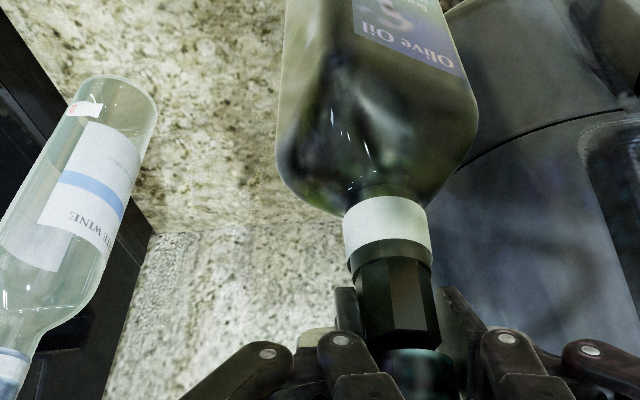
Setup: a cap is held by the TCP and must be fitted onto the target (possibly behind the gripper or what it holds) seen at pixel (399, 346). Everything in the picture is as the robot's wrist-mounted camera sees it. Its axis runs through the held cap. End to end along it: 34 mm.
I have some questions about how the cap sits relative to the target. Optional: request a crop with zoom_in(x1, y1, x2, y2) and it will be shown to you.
zoom_in(340, 250, 490, 400)
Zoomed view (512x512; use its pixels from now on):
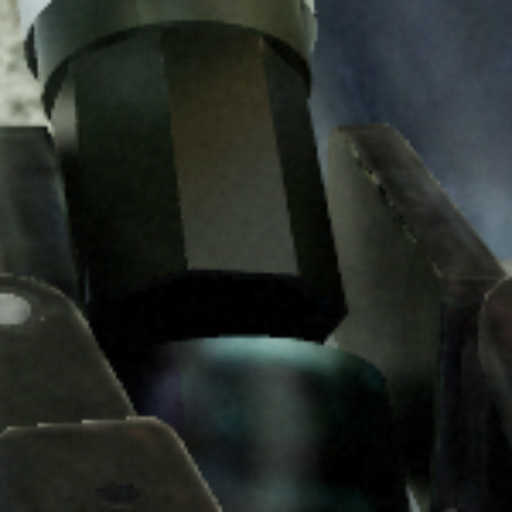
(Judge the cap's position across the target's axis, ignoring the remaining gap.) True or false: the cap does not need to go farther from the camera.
True
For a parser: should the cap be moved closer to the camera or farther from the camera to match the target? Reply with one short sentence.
It should be moved closer to the camera.
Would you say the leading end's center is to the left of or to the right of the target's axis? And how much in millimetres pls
0 mm
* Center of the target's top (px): (204, 329)
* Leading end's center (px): (217, 400)
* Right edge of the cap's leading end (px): (388, 389)
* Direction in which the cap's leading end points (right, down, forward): [0.00, -0.77, 0.64]
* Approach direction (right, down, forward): [-0.01, -0.75, 0.66]
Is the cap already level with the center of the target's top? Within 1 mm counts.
No
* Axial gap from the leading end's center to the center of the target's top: 5 mm
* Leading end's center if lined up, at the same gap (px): (210, 377)
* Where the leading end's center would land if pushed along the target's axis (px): (211, 353)
